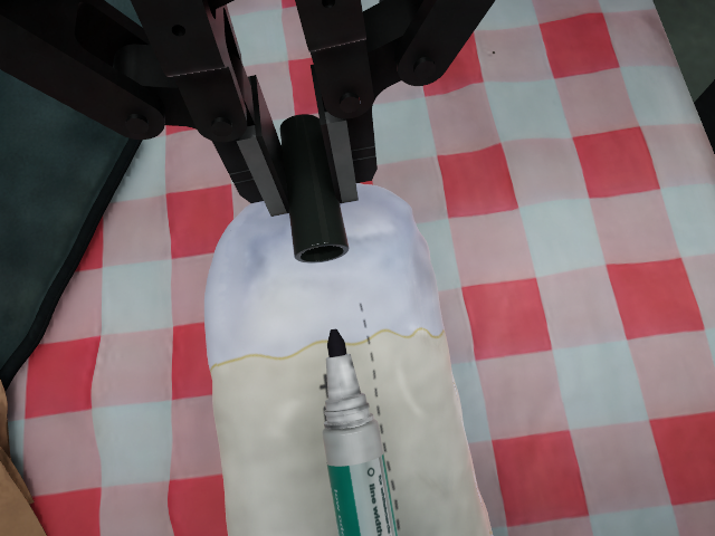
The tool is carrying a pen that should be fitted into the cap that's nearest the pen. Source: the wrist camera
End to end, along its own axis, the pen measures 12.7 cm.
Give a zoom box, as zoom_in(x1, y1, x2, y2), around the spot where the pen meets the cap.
zoom_in(190, 180, 440, 430)
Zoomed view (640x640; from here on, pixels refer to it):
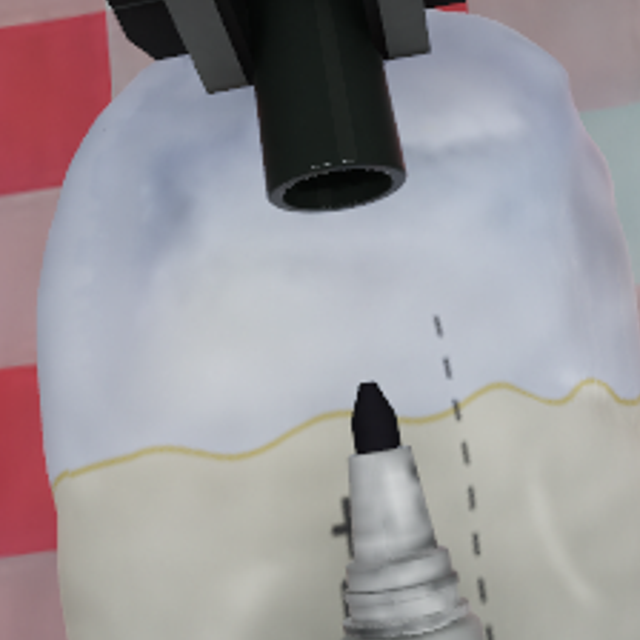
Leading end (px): [367, 382]
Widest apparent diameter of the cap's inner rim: 111 px
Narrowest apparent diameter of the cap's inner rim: 35 px
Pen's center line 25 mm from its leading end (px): [406, 611]
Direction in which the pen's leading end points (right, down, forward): [-0.17, -0.98, 0.09]
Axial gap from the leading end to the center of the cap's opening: 23.0 mm
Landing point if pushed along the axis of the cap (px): [334, 185]
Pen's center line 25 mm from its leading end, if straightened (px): [405, 614]

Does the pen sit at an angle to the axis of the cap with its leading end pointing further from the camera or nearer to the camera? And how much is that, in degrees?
Nearer, 11 deg

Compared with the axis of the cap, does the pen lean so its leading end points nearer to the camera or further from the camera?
Nearer

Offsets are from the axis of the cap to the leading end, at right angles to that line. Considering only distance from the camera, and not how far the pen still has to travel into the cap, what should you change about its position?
Move it farther from the camera
